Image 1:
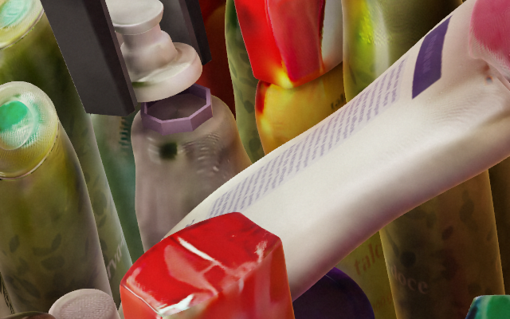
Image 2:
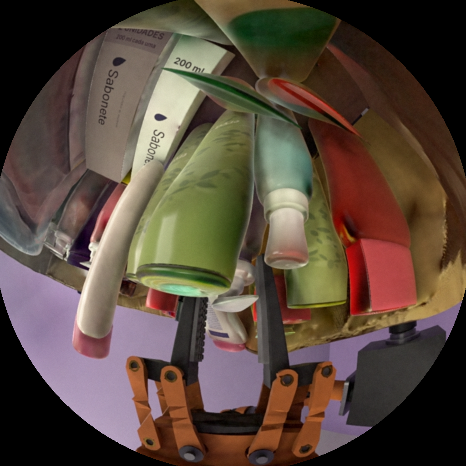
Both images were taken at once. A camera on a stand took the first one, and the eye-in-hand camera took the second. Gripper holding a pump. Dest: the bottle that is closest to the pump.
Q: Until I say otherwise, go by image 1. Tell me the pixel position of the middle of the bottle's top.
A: [175, 101]
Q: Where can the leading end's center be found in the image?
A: [159, 80]
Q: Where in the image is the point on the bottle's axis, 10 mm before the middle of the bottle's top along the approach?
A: [170, 77]
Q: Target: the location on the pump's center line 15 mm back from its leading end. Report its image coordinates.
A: [147, 43]
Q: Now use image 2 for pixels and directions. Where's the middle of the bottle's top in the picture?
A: [233, 263]
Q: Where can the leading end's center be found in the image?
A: [233, 269]
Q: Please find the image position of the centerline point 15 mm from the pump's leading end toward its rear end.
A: [231, 289]
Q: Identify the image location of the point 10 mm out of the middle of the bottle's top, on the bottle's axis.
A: [232, 276]
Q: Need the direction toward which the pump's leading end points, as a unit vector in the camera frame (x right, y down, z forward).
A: [0.09, -0.77, 0.64]
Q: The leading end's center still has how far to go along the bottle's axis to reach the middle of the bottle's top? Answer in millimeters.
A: 6.6 mm
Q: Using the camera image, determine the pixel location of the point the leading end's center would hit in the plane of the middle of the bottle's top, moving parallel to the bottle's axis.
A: [234, 260]
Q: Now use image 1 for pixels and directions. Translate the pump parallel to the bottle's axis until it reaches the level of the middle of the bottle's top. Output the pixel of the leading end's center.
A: [163, 96]
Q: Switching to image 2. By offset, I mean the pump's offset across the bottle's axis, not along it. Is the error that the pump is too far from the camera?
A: No
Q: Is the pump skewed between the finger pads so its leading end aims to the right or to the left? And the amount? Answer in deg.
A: Right, 4°
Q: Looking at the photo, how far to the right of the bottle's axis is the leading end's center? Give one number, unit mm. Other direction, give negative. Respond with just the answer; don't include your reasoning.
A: 0.2
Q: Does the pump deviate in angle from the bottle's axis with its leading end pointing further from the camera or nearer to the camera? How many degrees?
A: Further, 8°
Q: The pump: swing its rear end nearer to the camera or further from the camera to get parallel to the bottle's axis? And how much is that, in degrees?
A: Further, 8°
